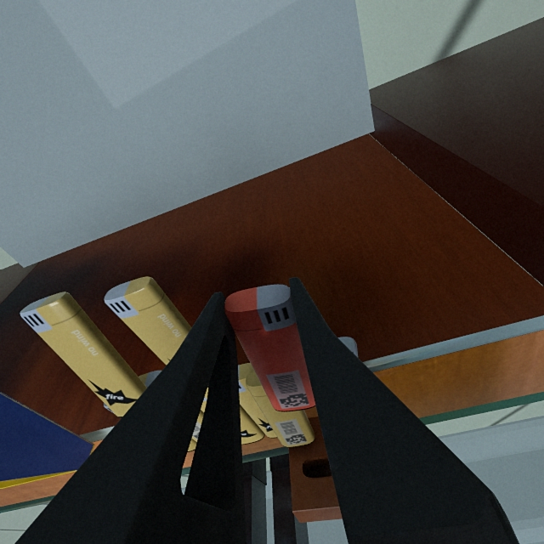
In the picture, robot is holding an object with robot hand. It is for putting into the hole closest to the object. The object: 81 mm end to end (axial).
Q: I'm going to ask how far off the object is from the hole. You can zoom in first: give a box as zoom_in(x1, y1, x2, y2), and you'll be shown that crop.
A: zoom_in(150, 224, 470, 544)
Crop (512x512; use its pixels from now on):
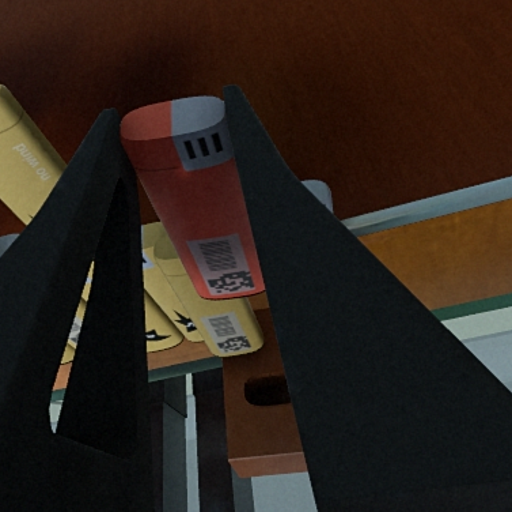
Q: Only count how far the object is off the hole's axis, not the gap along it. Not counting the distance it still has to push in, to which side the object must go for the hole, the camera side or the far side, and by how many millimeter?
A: To the camera side, 4 mm.
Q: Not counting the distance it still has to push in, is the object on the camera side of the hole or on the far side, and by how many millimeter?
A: On the far side, 4 mm.
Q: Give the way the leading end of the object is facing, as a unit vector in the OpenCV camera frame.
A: [0.22, 0.72, 0.66]
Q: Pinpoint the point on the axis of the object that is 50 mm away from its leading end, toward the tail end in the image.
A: (201,196)
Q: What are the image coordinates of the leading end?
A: (233,282)
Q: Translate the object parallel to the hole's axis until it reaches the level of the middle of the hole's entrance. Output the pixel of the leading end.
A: (271,379)
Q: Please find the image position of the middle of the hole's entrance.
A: (274,388)
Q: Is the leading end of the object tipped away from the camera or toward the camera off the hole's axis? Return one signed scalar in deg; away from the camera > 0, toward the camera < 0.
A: 4
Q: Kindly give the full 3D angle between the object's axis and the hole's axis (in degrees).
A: 4°
